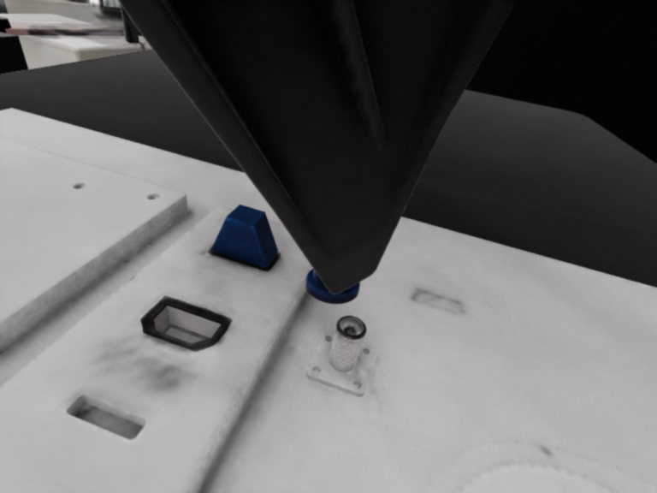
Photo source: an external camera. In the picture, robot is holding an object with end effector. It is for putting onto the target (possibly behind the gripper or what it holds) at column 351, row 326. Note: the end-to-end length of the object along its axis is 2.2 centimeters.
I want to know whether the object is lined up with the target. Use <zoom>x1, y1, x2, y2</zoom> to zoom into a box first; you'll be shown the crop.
<zoom>240, 240, 380, 380</zoom>
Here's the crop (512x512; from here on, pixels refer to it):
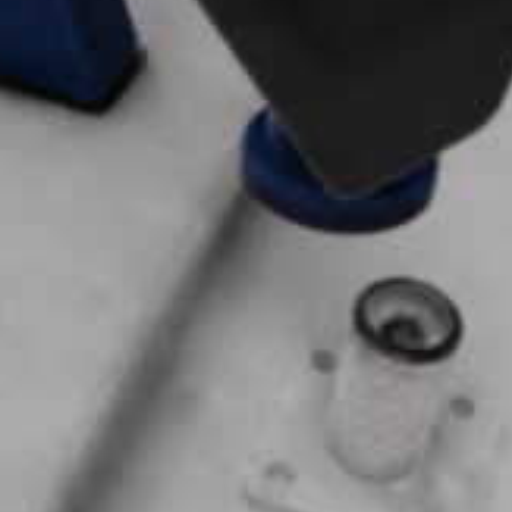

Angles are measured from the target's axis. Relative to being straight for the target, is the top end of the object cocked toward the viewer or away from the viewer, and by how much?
Away from the viewer, 8°

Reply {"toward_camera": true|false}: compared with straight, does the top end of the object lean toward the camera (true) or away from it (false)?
{"toward_camera": false}

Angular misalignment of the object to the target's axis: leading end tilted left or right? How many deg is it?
Right, 3°

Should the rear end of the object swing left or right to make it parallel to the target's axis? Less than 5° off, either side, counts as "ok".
ok

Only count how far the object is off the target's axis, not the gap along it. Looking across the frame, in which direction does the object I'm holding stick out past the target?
To the left.

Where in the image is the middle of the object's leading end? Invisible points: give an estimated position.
(336, 179)

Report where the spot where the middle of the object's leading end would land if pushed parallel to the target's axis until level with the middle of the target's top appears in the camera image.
(318, 264)

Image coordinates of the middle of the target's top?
(409, 315)

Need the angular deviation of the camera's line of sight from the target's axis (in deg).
43°

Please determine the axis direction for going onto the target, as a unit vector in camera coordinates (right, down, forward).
[-0.15, 0.80, 0.58]

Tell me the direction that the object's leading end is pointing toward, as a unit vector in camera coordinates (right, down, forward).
[-0.12, 0.88, 0.46]

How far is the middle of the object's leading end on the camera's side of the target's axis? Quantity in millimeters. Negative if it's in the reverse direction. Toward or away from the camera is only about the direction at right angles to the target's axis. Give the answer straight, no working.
-3

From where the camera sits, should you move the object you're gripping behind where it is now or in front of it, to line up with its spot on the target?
In front

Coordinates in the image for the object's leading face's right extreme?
(433, 198)
